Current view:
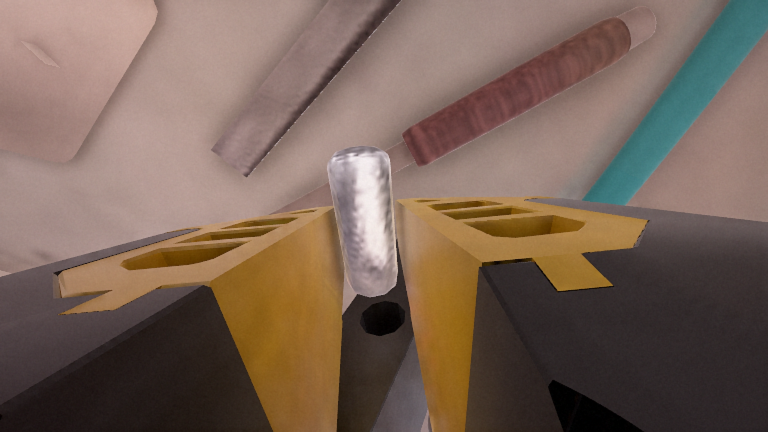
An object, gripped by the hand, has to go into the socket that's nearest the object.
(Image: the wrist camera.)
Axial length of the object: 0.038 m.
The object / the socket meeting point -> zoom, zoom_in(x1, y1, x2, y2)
zoom_in(240, 80, 570, 410)
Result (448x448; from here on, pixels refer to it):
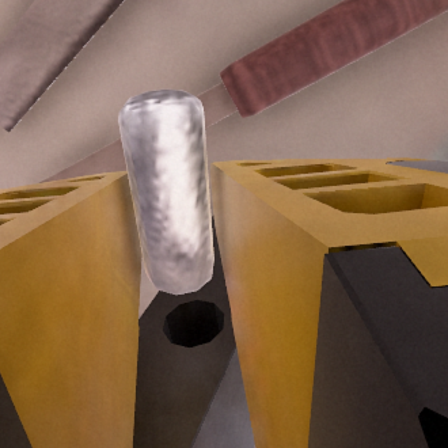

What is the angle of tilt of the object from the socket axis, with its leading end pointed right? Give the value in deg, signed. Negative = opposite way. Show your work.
Leading end at [181, 275]
30 mm back along its center line: [165, 141]
If it were straight, that would be at [151, 139]
The difference has a component of 12.9 px right
At about 5.92 px/mm, that's 12.9 / 5.92 = 2.2 mm
Its tail end leans asin(2.2 / 30) = 4° that way, so its leading end points left
Answer: -4

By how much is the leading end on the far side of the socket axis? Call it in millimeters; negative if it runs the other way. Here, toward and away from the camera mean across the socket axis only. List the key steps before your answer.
Leading end at [181, 275], socket at [193, 322]
Gap along the axis ≈ 18.0 mm
Pushed straight in, it lands at [195, 339]
Its miss has a component of 16.9 px to the near side
Scale that way ≈ 3.29 px/mm
Offset = 16.9 / 3.29 = 5.1 mm
Answer: -5.1

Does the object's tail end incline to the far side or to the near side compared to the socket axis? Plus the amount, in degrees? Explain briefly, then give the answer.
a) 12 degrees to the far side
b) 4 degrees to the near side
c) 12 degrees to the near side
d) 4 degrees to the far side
Leading end at [181, 275]
30 mm back along its center line: [165, 141]
If it were straight, that would be at [151, 139]
The difference has a component of 4.7 px to the near side
At about 2.06 px/mm, that's 4.7 / 2.06 = 2.3 mm
Its tail end leans asin(2.3 / 30) = 4° that way, so its leading end points to the far side
Answer: b
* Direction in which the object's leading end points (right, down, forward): [0.08, 0.86, 0.51]
